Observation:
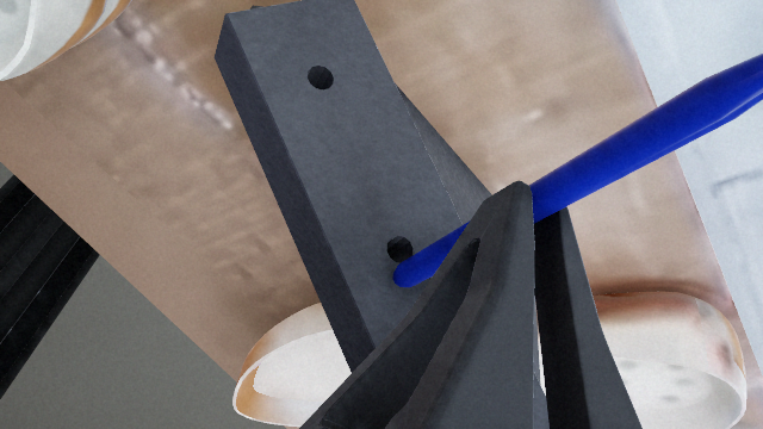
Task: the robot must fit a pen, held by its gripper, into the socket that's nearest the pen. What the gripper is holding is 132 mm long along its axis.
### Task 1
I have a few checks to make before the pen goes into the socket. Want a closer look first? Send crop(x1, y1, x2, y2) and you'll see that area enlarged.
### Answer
crop(350, 180, 510, 340)
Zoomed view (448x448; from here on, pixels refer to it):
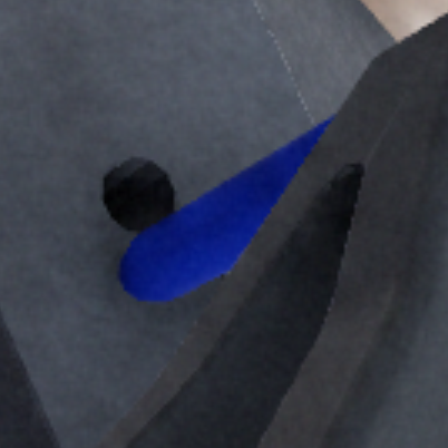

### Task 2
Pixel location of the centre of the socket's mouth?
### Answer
(139, 195)

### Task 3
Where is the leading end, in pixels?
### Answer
(142, 274)

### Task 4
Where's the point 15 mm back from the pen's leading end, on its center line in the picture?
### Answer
(209, 237)

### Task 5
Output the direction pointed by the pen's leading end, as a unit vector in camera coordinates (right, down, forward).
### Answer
[-0.42, 0.33, 0.84]

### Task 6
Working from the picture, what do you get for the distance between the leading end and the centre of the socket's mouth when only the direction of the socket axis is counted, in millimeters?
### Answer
1

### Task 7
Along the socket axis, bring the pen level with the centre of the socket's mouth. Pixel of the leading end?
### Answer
(139, 276)

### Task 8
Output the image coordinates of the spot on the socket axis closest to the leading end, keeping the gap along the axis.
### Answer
(142, 192)

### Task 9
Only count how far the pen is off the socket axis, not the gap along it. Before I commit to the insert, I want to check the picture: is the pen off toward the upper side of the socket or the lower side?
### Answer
It's off toward the lower side in the picture.

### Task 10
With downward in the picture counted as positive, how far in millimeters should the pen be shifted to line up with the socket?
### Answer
-9 mm

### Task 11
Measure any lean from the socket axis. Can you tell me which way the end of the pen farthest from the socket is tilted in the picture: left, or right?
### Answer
Right
